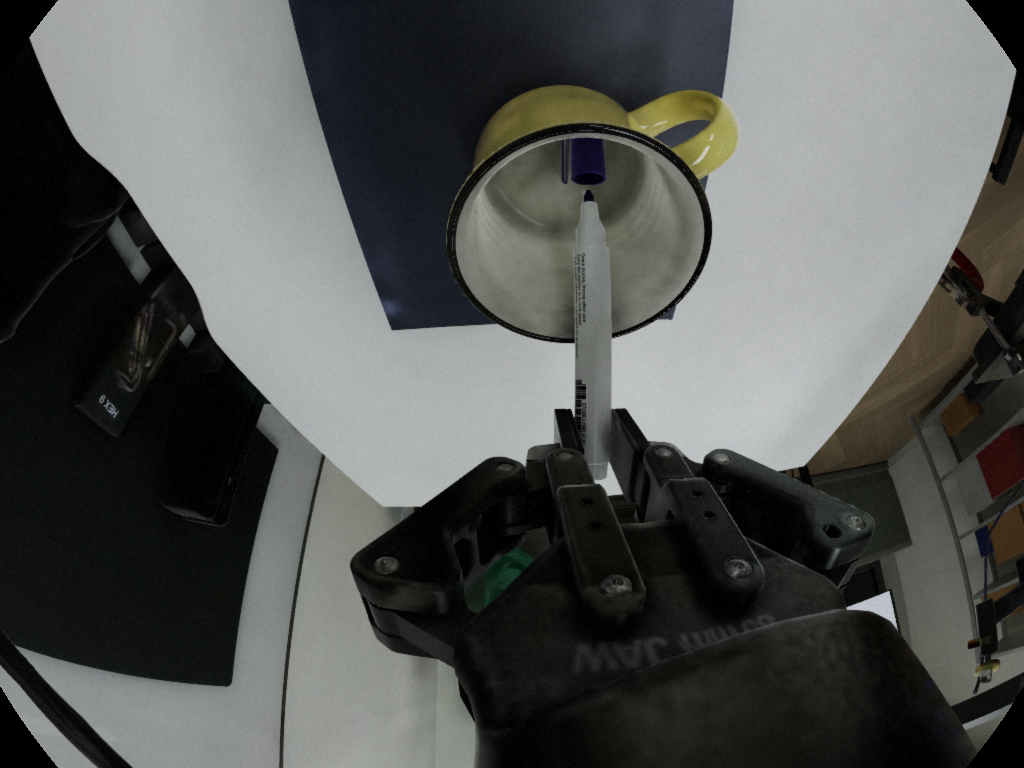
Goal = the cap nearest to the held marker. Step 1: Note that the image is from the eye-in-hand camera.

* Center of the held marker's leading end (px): (588, 189)
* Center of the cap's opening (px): (588, 179)
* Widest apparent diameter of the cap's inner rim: 30 px
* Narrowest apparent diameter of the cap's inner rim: 12 px
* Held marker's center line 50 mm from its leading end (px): (592, 299)
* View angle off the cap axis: 67°
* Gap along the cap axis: 4.5 mm
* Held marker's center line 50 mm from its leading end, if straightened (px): (590, 301)
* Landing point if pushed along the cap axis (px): (588, 180)

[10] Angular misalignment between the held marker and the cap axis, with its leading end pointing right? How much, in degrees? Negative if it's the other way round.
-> -1

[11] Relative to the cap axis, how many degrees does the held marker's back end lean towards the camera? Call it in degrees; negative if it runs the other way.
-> 6

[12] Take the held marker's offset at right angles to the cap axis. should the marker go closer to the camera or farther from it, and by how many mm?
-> closer to the camera, 1.9 mm

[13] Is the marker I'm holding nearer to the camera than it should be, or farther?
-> It's farther than it should be.
